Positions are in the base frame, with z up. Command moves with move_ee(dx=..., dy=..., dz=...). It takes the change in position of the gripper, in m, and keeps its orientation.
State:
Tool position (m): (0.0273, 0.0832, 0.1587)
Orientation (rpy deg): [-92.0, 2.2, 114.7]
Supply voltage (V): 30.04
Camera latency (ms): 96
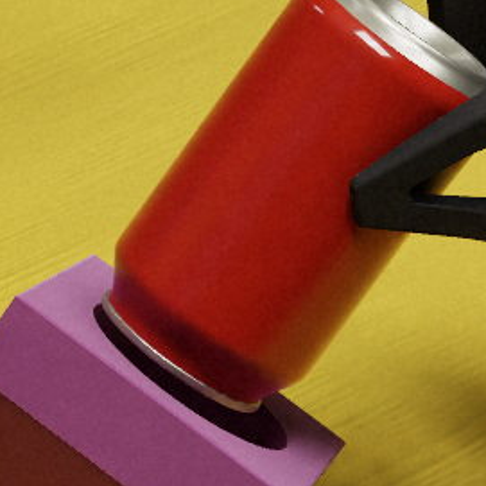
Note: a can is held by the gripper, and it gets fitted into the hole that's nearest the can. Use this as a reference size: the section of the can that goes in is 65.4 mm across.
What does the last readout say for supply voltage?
30.04 V
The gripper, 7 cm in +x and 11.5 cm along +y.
move_ee(dx=0.0700, dy=0.1150, dz=0.0000)
